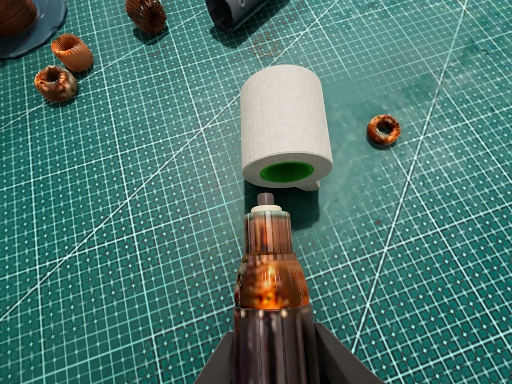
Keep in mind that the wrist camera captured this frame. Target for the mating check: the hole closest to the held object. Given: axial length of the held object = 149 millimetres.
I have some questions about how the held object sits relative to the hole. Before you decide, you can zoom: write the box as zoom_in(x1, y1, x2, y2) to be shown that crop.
zoom_in(50, 80, 340, 370)
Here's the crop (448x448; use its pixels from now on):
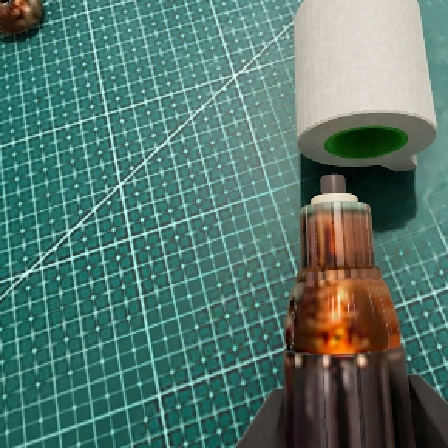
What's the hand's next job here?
Shift the held object 9.9 mm right and 1.2 mm farther from the camera. Then guide it straight in.
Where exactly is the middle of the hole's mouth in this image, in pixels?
(366, 143)
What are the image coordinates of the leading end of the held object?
(332, 177)
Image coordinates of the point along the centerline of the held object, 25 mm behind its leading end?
(338, 270)
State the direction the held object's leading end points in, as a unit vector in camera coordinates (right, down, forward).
[-0.05, -0.96, 0.29]
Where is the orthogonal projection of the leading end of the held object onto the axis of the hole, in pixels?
(368, 176)
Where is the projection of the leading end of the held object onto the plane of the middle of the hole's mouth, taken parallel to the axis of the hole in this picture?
(330, 144)
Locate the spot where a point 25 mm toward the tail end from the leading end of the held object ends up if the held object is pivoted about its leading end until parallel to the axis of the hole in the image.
(337, 269)
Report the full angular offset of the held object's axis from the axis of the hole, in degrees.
2
